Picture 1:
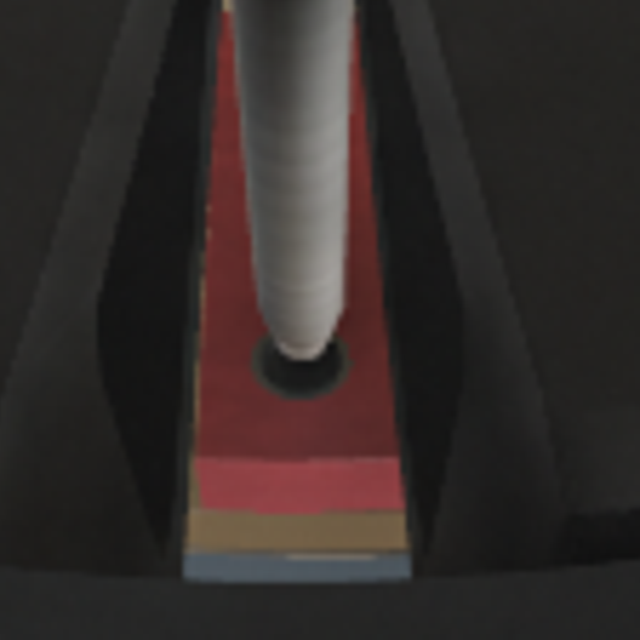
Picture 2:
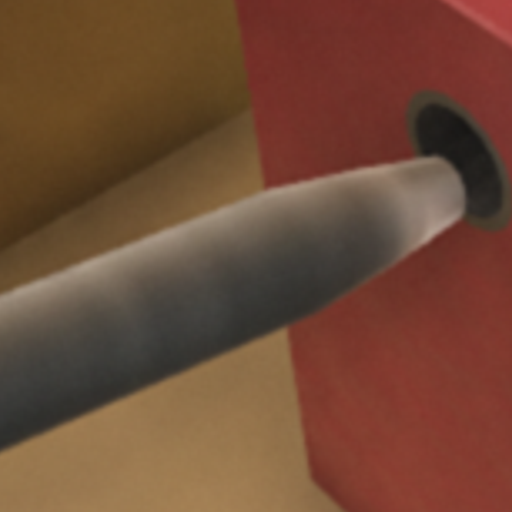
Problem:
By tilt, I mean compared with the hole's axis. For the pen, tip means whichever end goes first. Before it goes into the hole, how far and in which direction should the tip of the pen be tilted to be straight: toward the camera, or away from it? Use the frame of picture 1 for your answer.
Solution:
13° toward the camera
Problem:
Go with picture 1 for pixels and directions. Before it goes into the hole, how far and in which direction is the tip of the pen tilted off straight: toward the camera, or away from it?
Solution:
13° away from the camera
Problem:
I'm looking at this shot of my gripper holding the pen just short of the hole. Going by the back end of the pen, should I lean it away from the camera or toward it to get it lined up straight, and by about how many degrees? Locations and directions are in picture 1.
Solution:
Away from the camera, 13°
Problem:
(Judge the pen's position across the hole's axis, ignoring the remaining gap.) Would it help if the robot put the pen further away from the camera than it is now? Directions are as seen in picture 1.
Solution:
No
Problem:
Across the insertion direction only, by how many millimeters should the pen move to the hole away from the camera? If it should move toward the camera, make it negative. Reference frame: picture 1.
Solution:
-2.2 mm
